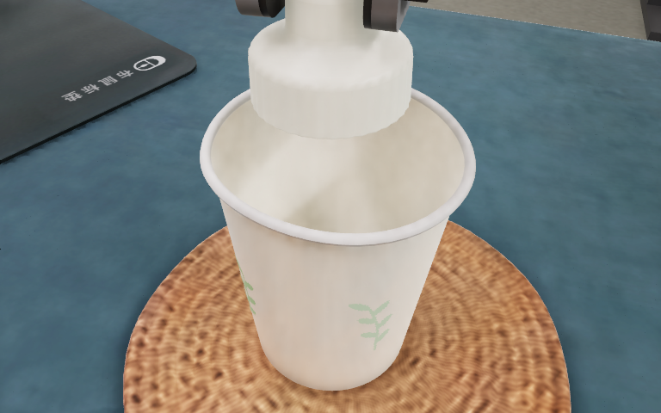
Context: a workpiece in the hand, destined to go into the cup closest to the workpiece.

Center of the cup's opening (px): (340, 139)
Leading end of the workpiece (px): (330, 95)
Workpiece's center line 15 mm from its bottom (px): (330, 36)
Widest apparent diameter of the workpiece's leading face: 159 px
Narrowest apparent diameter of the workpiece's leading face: 82 px
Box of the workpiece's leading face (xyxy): [251, 58, 409, 140]
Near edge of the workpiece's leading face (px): (329, 140)
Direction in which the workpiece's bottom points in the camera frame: [0.00, 0.75, 0.66]
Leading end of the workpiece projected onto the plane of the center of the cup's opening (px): (330, 143)
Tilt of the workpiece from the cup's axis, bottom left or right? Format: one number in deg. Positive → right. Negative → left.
1
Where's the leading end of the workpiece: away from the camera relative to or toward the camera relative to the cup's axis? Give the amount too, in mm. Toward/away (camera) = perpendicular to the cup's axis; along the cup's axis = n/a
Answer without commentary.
2 mm toward
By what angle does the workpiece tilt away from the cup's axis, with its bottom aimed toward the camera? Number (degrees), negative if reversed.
1
